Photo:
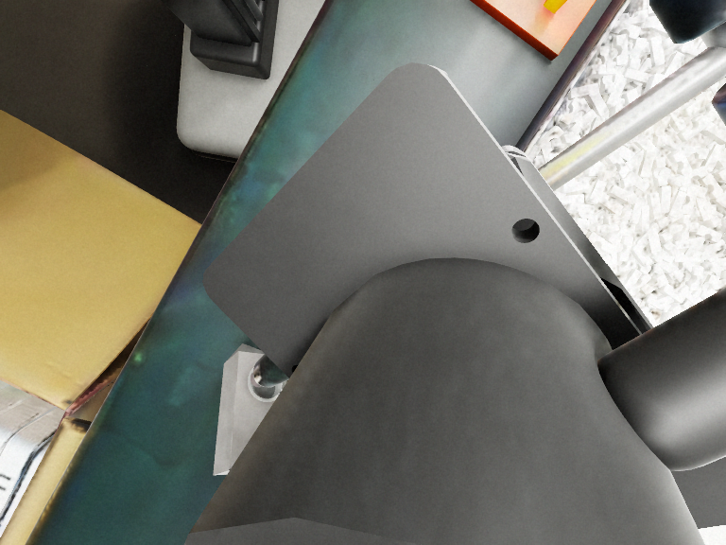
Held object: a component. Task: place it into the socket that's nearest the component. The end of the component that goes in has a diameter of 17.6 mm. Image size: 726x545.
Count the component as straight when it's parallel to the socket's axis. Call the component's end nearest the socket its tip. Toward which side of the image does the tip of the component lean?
Left
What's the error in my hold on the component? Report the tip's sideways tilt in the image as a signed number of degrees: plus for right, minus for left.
-10.0°
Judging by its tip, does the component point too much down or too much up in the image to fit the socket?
down
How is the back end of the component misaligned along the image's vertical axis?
Tilted up
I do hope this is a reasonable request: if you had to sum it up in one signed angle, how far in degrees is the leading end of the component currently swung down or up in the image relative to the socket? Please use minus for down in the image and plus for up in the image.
-9.4°
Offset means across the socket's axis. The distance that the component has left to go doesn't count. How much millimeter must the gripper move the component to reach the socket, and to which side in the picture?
7.9 mm to the right
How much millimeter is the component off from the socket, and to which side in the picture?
7.9 mm to the left
